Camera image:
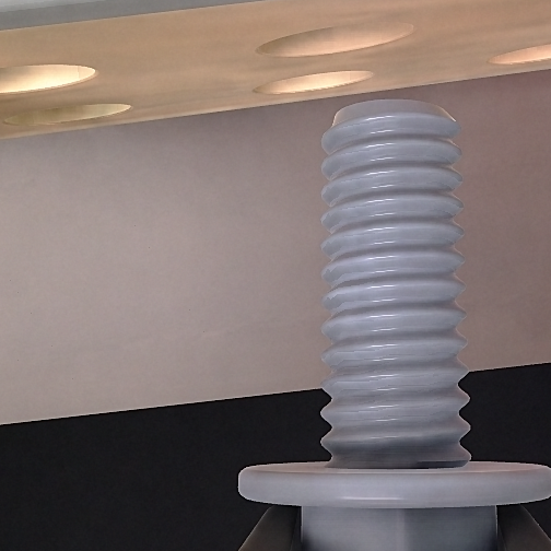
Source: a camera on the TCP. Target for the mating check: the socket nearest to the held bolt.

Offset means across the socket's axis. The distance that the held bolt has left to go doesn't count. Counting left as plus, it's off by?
-5 mm
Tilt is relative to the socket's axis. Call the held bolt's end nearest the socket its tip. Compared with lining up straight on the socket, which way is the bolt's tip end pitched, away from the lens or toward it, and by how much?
Away from the lens, 13°
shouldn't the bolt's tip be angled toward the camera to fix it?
yes
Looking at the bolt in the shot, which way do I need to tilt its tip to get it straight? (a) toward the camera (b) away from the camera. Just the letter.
a
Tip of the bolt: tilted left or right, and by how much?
Right by 7°
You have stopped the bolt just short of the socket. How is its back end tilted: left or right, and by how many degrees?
Left, 7°
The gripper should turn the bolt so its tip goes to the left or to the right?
So the tip goes to the left.
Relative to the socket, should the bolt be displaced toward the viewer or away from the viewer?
Toward the viewer
